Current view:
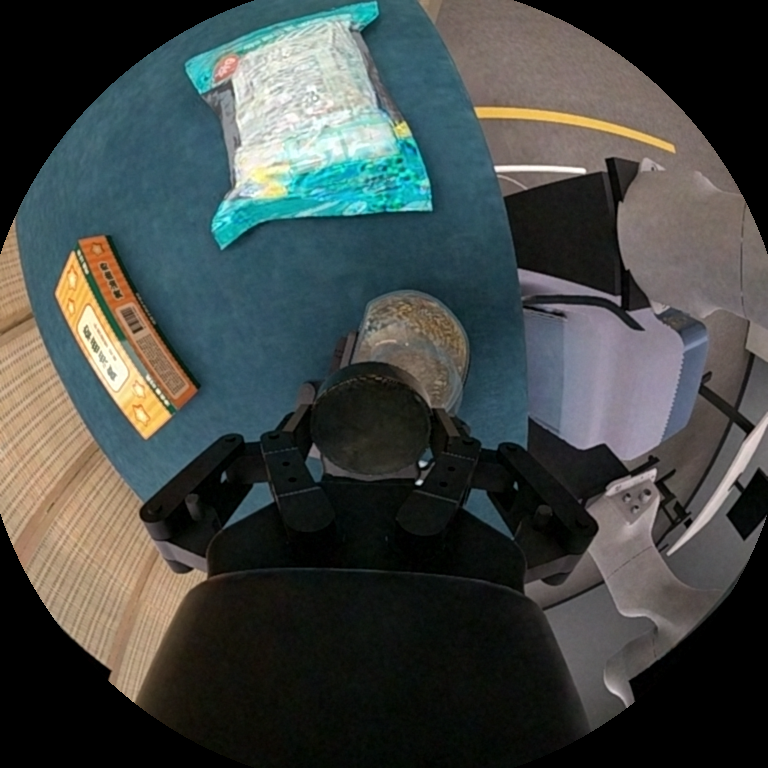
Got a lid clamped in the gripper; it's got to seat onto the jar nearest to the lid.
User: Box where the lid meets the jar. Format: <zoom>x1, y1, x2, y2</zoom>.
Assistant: <zoom>240, 280, 530, 570</zoom>
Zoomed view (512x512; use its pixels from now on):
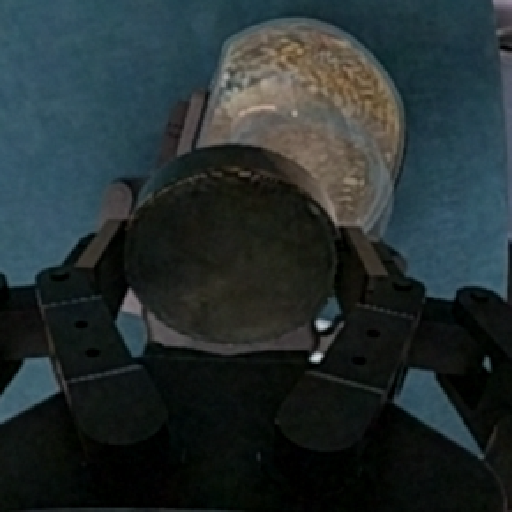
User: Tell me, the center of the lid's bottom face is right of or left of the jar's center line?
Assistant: Left
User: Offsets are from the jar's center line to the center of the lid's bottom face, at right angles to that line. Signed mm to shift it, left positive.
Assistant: -22.3 mm
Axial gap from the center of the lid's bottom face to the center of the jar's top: 4.8 mm
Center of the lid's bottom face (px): [233, 236]
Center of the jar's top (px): [301, 209]
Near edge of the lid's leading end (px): [221, 142]
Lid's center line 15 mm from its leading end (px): [232, 265]
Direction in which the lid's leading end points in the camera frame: [-0.01, -0.47, 0.88]
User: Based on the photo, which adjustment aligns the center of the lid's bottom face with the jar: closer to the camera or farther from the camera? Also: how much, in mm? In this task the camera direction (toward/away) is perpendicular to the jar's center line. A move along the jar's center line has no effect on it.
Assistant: Closer, 5.0 mm
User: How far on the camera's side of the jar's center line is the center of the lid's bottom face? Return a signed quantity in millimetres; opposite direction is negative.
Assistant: -5.0
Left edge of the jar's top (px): [207, 217]
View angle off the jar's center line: 31°
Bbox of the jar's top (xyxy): [208, 121, 392, 282]
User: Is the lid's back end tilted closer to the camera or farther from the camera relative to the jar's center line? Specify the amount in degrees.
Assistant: 0°
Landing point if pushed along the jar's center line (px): [234, 228]
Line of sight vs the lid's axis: 34°
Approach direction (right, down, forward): [-0.02, -0.46, 0.89]
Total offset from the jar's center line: 22.9 mm
